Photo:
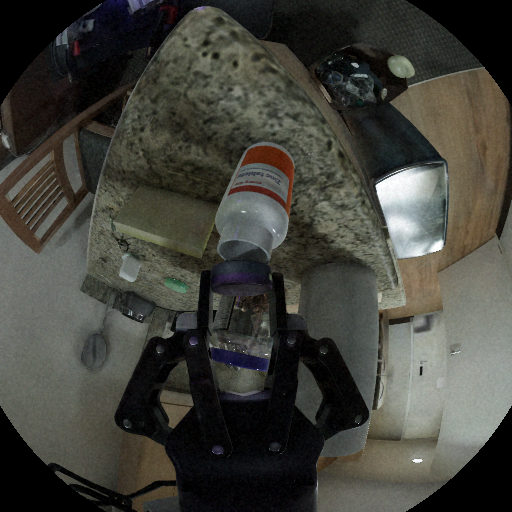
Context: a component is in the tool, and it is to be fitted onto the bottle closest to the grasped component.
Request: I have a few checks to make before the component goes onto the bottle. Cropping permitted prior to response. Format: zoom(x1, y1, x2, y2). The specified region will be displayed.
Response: zoom(180, 180, 300, 300)
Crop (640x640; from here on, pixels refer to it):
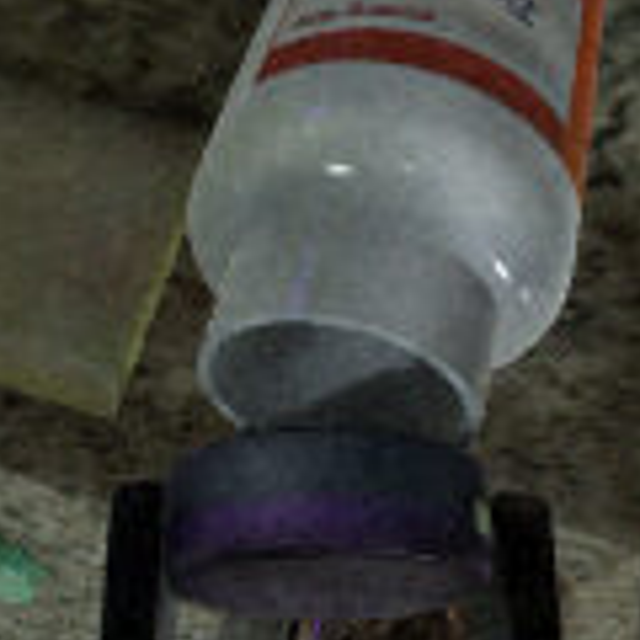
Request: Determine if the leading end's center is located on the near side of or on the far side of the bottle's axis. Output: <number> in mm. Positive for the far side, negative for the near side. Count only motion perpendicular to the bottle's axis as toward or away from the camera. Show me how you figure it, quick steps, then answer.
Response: Leading end at [326, 481], bottle at [336, 400]
Gap along the axis ≈ 5.8 mm
Pushed straight on, it lands at [336, 440]
Its miss has a component of 38.7 px to the far side
Scale that way ≈ 3.95 px/mm
Offset = 38.7 / 3.95 = 9.8 mm
=> 9.8
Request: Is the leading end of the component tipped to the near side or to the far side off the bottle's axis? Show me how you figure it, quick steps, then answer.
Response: If it were straight, the component would be seen about 65° from end-on
It's seen about 72° from end-on
Its tail end leans 72 - 65 = 7° to the far side, so its leading end points to the near side
=> Near side
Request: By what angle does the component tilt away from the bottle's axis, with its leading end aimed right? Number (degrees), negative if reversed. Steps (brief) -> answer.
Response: Leading end at [326, 481]
10 mm back along its center line: [327, 561]
If it were straight, that would be at [307, 555]
The difference has a component of 20.7 px right
At about 8.43 px/mm, that's 20.7 / 8.43 = 2.5 mm
Its tail end leans asin(2.5 / 10) = 14° that way, so its leading end points left
=> -14
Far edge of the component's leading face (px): [310, 524]
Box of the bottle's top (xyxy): [198, 312, 482, 471]
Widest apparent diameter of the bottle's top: 291 px
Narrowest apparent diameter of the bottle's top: 144 px
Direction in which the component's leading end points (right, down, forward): [-0.03, -0.93, 0.37]
